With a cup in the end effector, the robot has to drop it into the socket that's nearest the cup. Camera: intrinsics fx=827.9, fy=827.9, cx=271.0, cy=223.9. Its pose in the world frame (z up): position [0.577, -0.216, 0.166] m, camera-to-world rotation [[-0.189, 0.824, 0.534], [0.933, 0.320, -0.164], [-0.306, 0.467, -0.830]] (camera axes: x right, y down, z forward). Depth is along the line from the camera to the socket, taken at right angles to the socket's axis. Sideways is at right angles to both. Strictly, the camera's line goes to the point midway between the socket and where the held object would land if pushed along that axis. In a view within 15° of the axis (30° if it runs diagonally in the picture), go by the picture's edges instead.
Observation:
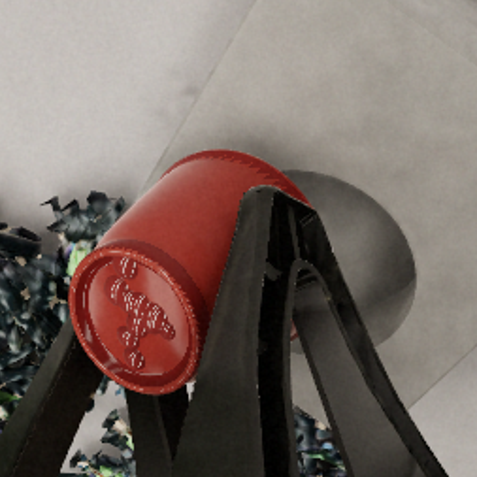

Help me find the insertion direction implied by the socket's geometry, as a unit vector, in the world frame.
[0.00, 0.00, -1.00]
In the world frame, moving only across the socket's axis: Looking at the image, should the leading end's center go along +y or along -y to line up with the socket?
+y
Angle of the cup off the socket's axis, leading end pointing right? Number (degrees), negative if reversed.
12
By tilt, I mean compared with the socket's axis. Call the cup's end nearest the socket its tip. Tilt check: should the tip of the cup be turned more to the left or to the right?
left
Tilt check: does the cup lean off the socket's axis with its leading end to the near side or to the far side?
far side
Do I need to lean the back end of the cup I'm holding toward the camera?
No.
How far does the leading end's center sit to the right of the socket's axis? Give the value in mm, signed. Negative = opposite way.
-14
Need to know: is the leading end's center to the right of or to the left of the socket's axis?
left
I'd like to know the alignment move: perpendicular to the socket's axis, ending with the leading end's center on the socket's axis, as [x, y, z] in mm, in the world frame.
[6.3, 12.3, 0.0]
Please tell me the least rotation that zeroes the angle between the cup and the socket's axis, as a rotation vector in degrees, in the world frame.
[-11, 5, 0]
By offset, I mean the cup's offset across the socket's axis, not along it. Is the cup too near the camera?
Yes
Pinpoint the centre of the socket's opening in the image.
(307, 269)
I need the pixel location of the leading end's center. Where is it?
(235, 250)
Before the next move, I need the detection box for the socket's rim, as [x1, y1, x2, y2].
[206, 171, 416, 357]
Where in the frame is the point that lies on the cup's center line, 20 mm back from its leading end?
(174, 293)
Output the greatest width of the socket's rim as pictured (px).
218 px
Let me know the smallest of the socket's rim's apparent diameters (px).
177 px
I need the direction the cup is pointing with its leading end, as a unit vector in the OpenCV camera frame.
[0.47, -0.32, 0.82]
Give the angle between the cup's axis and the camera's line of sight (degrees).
38 deg
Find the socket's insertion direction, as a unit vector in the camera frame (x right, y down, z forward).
[0.31, -0.47, 0.83]
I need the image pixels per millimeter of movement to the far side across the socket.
4.2
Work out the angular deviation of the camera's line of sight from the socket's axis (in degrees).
35 deg
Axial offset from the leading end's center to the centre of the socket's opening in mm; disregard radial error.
11 mm
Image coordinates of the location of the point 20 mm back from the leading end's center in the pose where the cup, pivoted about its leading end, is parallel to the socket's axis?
(193, 311)
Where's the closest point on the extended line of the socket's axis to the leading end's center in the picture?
(291, 299)
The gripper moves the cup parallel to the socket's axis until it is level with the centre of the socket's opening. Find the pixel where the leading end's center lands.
(254, 223)
